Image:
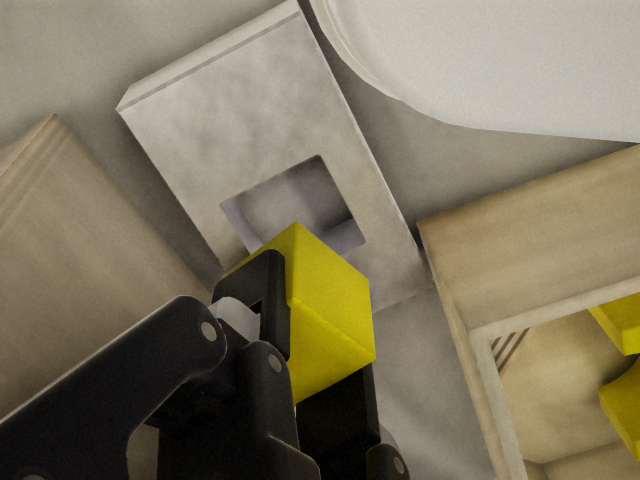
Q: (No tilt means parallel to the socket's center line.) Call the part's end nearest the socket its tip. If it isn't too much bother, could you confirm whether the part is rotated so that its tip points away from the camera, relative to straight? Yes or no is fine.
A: No
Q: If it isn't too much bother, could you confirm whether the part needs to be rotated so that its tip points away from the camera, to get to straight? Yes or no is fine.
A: Yes
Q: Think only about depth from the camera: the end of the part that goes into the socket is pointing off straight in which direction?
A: Toward the camera
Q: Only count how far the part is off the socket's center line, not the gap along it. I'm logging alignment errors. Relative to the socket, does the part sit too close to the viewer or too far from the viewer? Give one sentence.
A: It sits too far from the viewer.
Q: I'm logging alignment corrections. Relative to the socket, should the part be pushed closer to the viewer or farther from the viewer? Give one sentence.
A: It should be pushed closer to the viewer.
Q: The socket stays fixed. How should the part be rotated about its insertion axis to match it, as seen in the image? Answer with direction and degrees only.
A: clockwise 17 degrees
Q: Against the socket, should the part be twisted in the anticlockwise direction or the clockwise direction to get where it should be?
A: clockwise
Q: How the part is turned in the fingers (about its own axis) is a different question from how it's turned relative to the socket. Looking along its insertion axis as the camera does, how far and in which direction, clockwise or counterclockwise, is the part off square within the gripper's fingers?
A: It's 5° counterclockwise off square in the fingers.
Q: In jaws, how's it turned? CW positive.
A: -5°
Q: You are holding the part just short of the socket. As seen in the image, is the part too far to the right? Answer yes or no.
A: No
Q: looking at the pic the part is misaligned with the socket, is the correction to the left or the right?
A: to the right
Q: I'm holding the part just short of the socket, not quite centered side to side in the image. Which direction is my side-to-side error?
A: Leftward.
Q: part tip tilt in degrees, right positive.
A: 5
